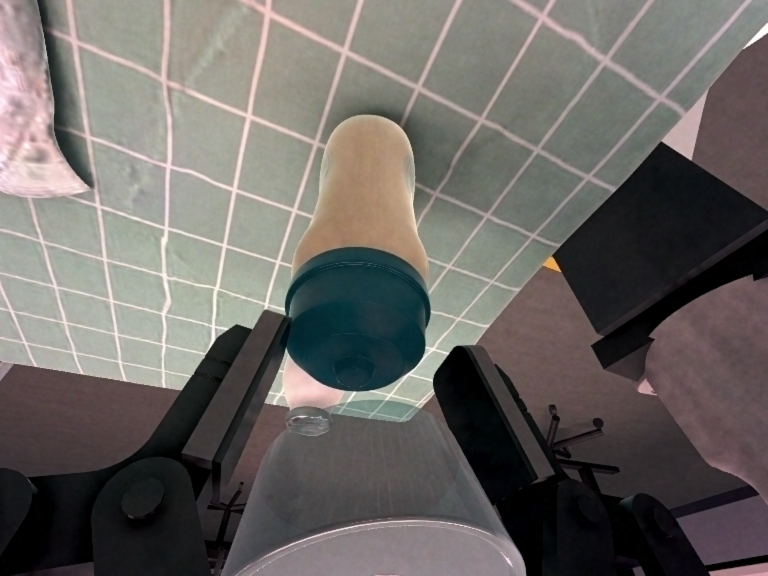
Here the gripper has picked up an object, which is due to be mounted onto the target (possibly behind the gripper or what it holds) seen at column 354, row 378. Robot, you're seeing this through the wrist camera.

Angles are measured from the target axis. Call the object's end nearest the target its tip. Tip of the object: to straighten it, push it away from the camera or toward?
Toward
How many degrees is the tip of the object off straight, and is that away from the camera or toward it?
19°, away from the camera
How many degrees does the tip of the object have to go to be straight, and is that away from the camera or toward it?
19°, toward the camera
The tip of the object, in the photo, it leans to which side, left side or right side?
left
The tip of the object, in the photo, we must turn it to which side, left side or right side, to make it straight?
right
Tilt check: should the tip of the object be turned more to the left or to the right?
right
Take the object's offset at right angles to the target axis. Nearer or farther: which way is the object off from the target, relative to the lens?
Farther
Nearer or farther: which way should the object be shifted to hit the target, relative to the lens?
Nearer
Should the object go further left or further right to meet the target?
left
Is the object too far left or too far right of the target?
right
